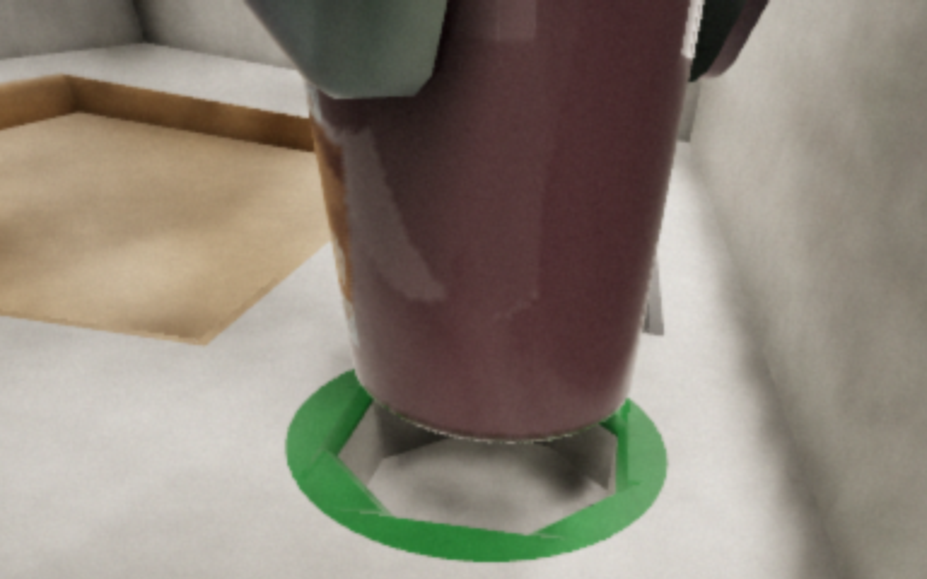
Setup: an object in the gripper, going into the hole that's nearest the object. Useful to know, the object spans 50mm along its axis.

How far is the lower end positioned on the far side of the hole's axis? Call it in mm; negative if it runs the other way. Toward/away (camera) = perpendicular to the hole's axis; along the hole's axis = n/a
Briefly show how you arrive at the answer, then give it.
Lower end at (498, 374), hole at (488, 433)
Gap along the axis ≈ 6.9 mm
Pushed straight in, it lands at (497, 426)
Its miss has a component of 7.0 px to the far side
Scale that way ≈ 4.54 px/mm
Offset = 7.0 / 4.54 = 1.5 mm
=> 1.5
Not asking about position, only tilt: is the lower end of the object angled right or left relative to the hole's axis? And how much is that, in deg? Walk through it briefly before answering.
Lower end at (498, 374)
20 mm back along its center line: (500, 164)
If it were straight, that would be at (502, 164)
The difference has a component of 1.8 px left
At about 11.42 px/mm, that's 1.8 / 11.42 = 0.2 mm
Its top leans asin(0.2 / 20) = 1° that way, so its lower end points right
=> 1° right
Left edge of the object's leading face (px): (357, 364)
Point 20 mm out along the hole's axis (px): (489, 252)
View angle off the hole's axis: 57°
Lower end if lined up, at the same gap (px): (489, 380)
